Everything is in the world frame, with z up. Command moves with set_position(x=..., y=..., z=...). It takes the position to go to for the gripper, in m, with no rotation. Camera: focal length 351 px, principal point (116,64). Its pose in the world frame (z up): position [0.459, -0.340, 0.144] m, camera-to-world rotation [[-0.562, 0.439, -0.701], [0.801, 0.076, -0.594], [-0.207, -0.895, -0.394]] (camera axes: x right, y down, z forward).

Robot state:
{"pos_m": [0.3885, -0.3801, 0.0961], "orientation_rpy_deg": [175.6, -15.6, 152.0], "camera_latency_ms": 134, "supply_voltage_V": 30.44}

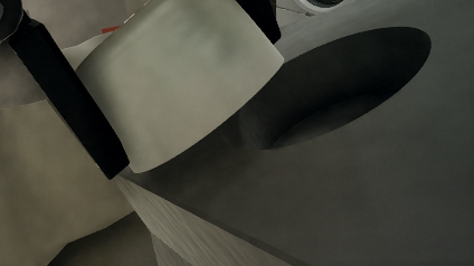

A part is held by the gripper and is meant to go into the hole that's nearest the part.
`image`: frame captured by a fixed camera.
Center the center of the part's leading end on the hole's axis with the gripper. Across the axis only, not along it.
set_position(x=0.3774, y=-0.3626, z=0.1061)
